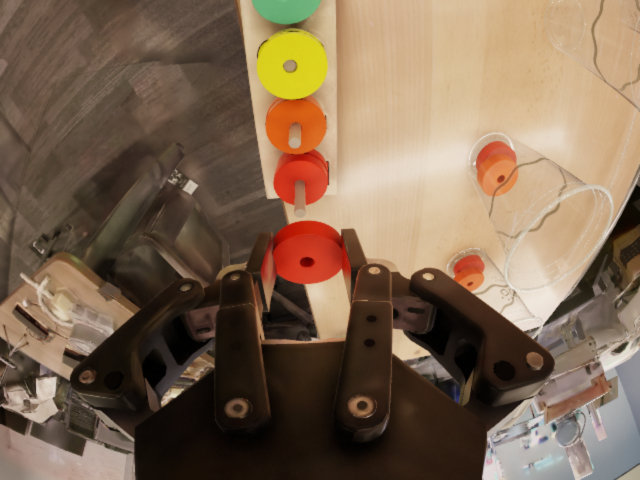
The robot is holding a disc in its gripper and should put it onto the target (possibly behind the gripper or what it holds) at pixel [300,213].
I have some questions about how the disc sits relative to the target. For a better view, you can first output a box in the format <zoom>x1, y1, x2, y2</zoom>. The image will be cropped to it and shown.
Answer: <zoom>240, 190, 340, 290</zoom>
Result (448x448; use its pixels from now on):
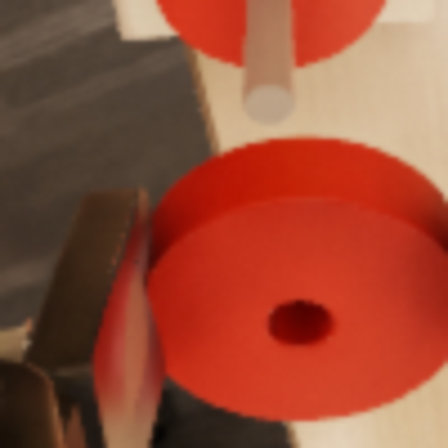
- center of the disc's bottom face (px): [302, 255]
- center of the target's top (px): [269, 106]
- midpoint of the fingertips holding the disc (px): [301, 255]
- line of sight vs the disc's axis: 45.2°
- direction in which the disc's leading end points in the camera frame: [-0.05, -0.69, 0.72]
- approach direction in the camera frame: [-0.06, -0.69, 0.72]
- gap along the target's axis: 29.6 mm
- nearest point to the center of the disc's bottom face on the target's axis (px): [272, 266]
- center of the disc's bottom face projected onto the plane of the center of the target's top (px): [295, 96]

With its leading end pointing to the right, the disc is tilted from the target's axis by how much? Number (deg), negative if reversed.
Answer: 0.5

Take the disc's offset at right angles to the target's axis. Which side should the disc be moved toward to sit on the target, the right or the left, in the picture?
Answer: left

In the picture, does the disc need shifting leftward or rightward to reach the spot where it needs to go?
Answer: It needs shifting leftward.

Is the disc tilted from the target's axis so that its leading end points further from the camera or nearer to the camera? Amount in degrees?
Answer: nearer, 0.1°

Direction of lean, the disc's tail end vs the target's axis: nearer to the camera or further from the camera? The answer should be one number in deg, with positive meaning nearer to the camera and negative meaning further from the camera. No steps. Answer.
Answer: -0.1
